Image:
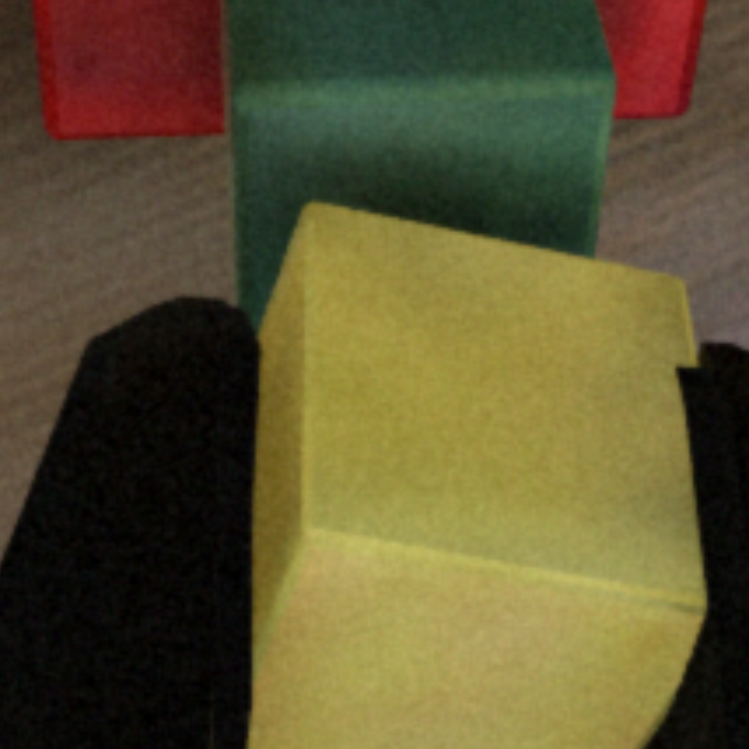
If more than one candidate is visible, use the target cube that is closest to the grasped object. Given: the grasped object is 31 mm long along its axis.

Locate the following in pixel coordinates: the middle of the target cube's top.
[420, 235]
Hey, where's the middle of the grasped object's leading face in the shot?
[438, 369]
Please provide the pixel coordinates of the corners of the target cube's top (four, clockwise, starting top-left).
[230, 93], [622, 76], [585, 359], [239, 376]
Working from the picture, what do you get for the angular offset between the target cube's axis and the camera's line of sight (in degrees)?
42°
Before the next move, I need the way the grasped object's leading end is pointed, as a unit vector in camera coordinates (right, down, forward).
[0.01, -0.73, 0.68]
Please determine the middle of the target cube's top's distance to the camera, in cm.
16.8 cm
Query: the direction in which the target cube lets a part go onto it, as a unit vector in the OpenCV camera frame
[-0.07, -0.71, 0.70]
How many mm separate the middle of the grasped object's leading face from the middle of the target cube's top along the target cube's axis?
12 mm
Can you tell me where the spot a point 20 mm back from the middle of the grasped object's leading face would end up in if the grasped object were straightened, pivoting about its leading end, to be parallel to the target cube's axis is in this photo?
[470, 572]
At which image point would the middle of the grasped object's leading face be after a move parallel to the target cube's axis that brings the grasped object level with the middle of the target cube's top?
[422, 266]
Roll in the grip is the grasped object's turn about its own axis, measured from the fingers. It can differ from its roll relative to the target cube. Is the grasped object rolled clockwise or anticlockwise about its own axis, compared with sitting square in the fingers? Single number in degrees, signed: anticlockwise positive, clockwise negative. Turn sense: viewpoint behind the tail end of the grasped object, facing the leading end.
-10
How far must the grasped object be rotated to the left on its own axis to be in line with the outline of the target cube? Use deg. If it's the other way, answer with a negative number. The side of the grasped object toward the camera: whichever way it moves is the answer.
15
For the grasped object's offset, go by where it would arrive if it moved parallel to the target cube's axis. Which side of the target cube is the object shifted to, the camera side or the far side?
The far side, 3 mm.
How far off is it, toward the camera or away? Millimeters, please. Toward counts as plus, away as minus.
-3 mm
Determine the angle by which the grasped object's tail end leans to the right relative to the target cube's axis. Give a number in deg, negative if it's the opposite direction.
-5
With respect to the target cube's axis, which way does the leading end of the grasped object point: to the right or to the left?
right
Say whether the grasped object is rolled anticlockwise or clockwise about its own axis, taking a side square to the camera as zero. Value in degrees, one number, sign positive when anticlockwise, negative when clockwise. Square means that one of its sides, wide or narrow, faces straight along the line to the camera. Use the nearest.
-19
